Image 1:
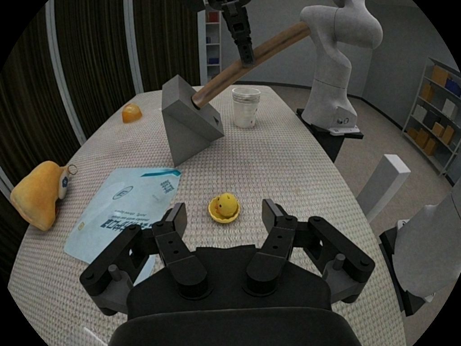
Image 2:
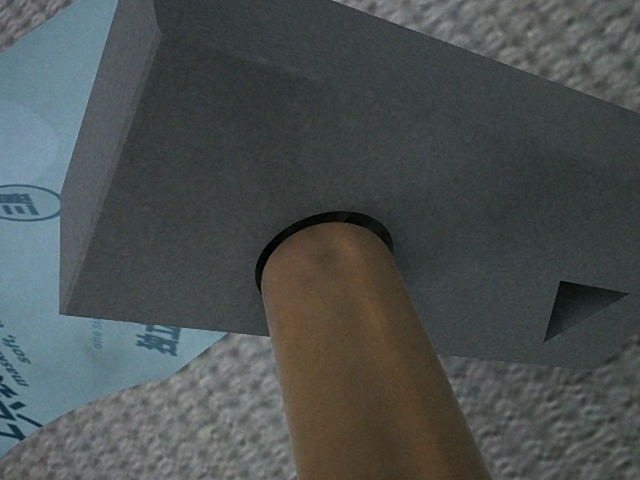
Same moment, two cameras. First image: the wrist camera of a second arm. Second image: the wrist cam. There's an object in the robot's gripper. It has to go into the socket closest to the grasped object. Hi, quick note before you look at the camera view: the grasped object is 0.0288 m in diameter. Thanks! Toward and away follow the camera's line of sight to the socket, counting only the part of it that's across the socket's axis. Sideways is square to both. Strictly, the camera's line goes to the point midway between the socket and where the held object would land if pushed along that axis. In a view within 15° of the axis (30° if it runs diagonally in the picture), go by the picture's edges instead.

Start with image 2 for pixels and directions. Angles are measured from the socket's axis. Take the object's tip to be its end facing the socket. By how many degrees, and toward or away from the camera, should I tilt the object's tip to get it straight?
11 degrees, toward the camera.
